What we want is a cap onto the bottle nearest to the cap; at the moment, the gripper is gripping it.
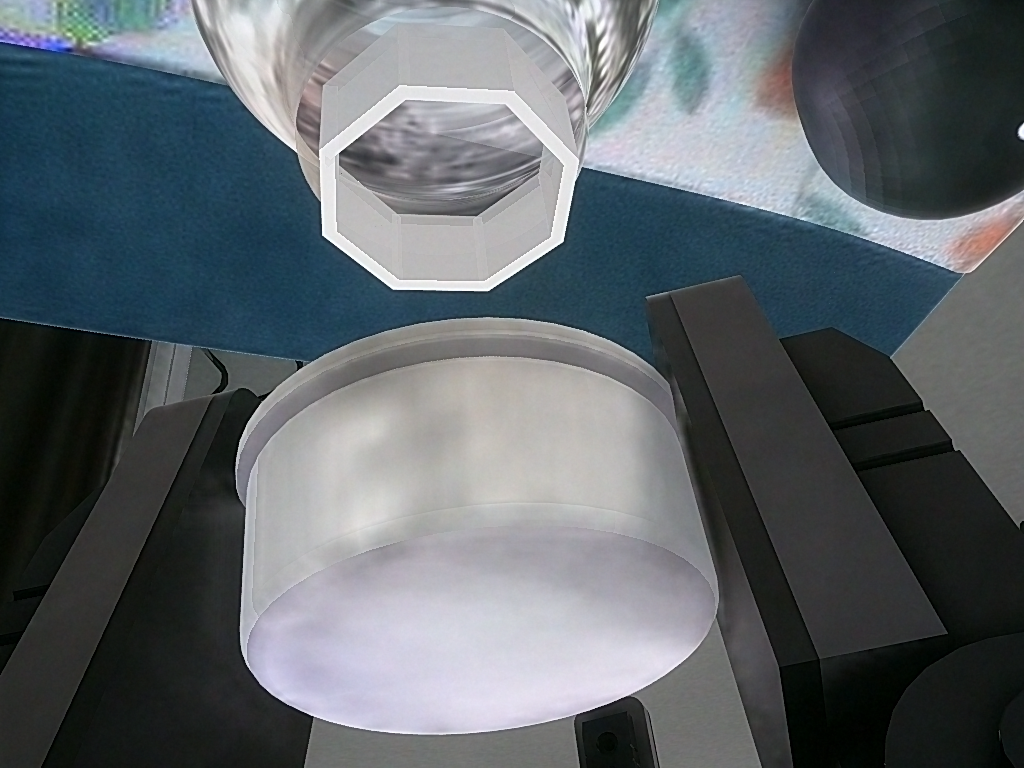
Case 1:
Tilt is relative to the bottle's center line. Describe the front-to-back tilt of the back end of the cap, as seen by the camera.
Leaning away from the camera

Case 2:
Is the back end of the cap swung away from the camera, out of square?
Yes

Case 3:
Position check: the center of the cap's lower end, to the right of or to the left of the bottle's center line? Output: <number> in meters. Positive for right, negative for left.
-0.0005

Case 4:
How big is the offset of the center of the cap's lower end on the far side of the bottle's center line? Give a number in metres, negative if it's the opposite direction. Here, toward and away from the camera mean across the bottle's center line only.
-0.0030

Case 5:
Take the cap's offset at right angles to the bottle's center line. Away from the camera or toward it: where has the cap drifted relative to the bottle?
Toward it

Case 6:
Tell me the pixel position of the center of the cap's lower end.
(466, 466)

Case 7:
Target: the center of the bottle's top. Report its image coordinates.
(448, 198)

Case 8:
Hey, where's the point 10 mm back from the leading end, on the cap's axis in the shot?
(478, 594)

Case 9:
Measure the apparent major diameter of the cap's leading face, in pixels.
451 px

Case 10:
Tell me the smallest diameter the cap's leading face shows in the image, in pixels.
256 px

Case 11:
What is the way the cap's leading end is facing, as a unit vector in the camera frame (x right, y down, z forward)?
[-0.11, -0.77, 0.62]

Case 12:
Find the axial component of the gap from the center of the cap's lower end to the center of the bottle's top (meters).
0.0342 m

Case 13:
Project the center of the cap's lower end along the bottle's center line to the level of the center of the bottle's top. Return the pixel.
(441, 173)

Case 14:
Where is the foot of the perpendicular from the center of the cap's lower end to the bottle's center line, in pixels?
(474, 490)
